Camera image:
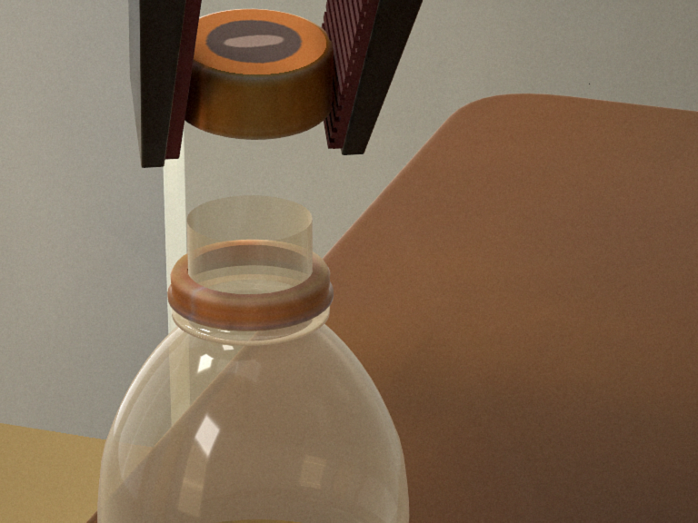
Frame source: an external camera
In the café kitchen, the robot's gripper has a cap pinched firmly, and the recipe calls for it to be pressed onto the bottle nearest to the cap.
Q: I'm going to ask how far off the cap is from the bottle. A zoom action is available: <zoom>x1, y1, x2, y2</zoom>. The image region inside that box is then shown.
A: <zoom>90, 0, 510, 420</zoom>
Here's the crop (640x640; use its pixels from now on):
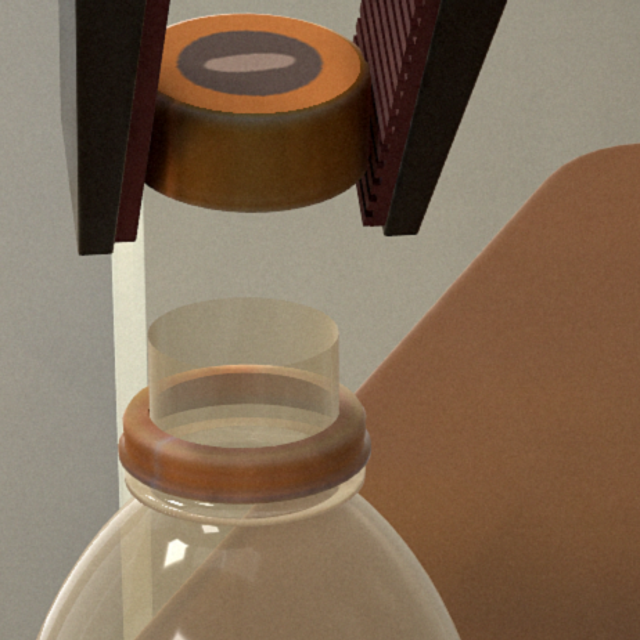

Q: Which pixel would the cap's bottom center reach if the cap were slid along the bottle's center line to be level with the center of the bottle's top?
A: (250, 414)

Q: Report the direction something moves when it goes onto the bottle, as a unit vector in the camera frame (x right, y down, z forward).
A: [0.00, 0.92, 0.39]

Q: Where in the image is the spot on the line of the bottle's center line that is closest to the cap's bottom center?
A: (241, 150)

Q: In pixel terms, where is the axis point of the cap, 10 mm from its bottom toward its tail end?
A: (249, 87)

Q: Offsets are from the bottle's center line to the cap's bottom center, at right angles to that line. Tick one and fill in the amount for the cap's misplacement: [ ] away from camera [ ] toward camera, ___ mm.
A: Toward camera, 1.7 mm

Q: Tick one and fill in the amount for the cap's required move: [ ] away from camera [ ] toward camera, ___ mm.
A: Away from camera, 1.7 mm

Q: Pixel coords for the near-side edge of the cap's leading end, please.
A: (248, 213)

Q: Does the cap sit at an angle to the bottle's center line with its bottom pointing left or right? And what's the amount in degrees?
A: Left, 2°

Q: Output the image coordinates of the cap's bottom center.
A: (247, 154)

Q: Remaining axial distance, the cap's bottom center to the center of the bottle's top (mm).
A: 37.7 mm

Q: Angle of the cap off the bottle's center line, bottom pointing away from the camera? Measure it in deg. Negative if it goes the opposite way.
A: 8

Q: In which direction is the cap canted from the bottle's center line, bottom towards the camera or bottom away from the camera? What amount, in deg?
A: Away, 8°

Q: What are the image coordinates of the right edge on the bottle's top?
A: (366, 407)

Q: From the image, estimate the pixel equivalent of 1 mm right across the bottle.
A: 7.3

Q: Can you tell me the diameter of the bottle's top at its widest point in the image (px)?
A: 242 px

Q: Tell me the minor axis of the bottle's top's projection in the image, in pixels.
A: 95 px

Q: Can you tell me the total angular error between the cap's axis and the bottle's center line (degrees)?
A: 9°
